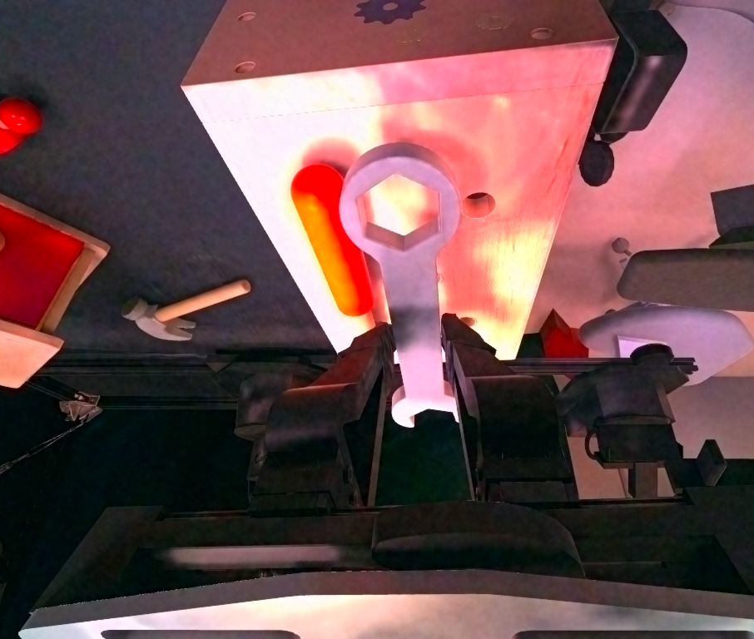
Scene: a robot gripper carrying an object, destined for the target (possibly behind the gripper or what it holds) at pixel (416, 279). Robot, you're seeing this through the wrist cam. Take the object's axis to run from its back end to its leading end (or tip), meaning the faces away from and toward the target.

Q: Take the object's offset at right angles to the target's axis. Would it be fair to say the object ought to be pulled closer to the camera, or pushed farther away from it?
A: pushed
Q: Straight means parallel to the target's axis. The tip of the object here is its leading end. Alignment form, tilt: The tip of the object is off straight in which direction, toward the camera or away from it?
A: The tip is off straight by 10° away from the camera.
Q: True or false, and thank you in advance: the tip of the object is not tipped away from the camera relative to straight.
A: False
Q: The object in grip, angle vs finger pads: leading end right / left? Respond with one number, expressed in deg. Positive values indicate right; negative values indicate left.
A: 0
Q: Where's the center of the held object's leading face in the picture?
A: [415, 324]
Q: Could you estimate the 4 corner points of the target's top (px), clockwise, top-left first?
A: [177, 85], [621, 36], [516, 359], [343, 365]
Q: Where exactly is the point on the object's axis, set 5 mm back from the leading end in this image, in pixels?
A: [415, 333]
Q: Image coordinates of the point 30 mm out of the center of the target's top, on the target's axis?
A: [416, 330]
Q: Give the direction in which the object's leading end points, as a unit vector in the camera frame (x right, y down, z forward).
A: [0.01, -0.75, 0.66]
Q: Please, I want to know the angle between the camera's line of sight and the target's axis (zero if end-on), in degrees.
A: 53°
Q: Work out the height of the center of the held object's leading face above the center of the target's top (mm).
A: 34 mm
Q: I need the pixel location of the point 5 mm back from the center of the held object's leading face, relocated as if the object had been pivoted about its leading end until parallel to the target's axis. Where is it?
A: [415, 334]
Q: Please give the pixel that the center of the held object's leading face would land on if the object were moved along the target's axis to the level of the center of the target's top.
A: [415, 265]
